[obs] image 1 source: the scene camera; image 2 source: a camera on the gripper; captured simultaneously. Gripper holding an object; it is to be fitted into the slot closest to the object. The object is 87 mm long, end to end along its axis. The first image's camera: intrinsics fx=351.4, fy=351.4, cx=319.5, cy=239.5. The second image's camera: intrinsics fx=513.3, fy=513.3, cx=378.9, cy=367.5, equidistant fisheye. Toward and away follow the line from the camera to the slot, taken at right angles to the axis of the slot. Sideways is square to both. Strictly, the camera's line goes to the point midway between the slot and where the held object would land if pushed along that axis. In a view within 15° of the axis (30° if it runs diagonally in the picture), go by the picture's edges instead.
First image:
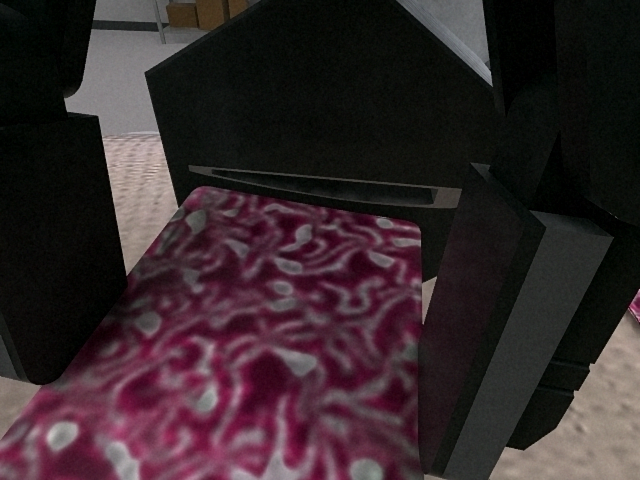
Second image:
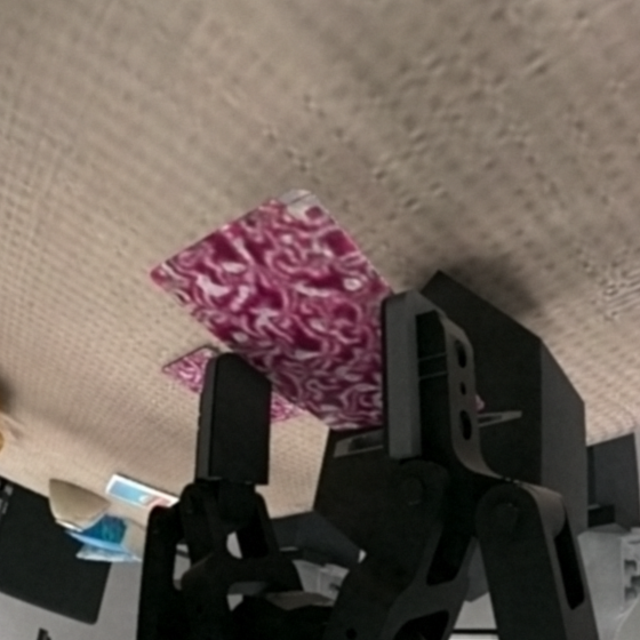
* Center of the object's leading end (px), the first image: (305, 203)
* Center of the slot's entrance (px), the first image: (321, 188)
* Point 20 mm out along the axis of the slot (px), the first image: (310, 233)
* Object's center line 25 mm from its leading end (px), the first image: (278, 277)
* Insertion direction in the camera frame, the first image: [0.13, -0.66, 0.74]
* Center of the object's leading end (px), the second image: (404, 420)
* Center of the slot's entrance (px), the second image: (418, 430)
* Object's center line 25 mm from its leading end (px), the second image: (361, 380)
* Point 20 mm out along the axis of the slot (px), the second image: (384, 404)
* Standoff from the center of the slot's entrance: 11.8 mm
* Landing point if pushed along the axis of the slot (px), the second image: (424, 435)
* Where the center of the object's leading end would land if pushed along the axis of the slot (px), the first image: (312, 179)
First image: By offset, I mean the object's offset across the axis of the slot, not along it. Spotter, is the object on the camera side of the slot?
Yes
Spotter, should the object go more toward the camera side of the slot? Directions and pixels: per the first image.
No
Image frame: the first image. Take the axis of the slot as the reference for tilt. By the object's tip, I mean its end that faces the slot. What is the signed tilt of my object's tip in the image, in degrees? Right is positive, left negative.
3°
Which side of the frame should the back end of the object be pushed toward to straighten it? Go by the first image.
Right
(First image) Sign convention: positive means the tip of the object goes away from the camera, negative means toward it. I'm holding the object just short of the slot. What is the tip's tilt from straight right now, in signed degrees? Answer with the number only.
-3
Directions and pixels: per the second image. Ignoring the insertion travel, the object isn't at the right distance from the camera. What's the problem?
It's too close to the camera.
